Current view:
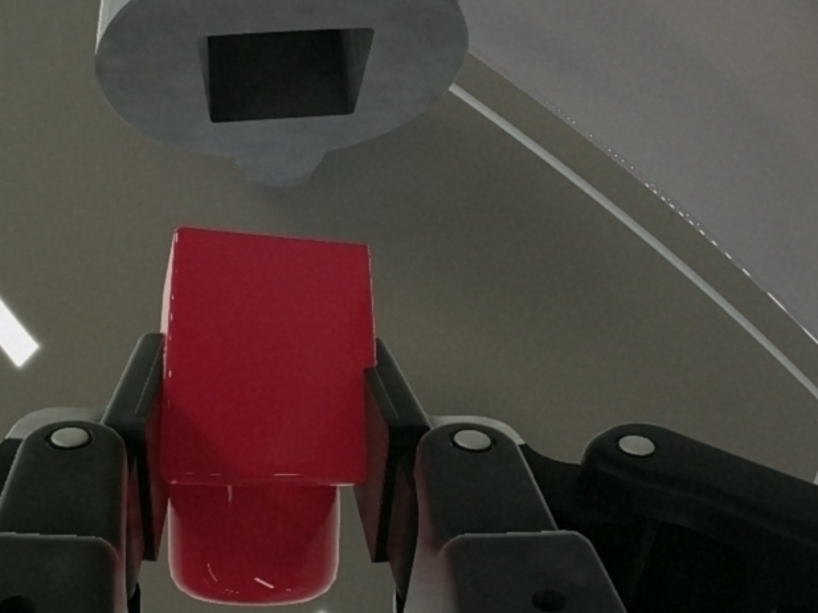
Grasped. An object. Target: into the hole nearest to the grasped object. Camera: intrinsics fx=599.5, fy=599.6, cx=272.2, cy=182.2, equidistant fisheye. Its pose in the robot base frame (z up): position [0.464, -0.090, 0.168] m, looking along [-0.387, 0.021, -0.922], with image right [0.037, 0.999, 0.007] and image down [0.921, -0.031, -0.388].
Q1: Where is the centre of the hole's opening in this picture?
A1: (284, 79)
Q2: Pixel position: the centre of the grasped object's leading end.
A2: (256, 271)
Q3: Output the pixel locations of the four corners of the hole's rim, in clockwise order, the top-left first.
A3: (196, 37), (375, 27), (353, 114), (210, 123)
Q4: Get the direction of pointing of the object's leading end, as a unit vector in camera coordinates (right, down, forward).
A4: [0.00, -0.87, 0.50]
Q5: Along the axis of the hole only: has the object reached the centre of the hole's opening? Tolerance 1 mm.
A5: No
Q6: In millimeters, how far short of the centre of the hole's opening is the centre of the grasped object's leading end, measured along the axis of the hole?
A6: 39.8 mm
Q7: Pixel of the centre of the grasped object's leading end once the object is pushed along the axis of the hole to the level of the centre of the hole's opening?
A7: (243, 82)
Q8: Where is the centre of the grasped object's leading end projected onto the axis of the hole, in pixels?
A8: (303, 267)
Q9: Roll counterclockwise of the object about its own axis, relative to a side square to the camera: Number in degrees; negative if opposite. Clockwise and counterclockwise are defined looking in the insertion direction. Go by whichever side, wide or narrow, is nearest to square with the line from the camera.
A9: -11
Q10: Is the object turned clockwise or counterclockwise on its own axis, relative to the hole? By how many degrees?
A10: 13 degrees clockwise
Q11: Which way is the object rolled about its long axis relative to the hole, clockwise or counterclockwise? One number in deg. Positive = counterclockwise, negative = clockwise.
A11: -13
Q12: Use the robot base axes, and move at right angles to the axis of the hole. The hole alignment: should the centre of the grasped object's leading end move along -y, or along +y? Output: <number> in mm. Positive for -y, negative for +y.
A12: -8.4
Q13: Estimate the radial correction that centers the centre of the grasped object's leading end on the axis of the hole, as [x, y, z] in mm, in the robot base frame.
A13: [-0.3, 8.4, 0.1]
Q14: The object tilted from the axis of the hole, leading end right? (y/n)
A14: Yes
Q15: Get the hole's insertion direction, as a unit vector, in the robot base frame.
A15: [-1.00, -0.04, 0.00]
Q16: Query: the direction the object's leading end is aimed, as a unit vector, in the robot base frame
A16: [-0.99, 0.04, -0.12]
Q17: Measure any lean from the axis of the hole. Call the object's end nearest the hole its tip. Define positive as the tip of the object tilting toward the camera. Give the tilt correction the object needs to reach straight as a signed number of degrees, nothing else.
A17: 7
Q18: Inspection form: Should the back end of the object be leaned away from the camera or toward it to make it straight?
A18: The back end should be leaned 7° away from the camera.
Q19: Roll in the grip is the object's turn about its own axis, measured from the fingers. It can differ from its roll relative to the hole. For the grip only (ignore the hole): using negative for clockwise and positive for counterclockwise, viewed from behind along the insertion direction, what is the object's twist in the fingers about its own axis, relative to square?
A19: -11°
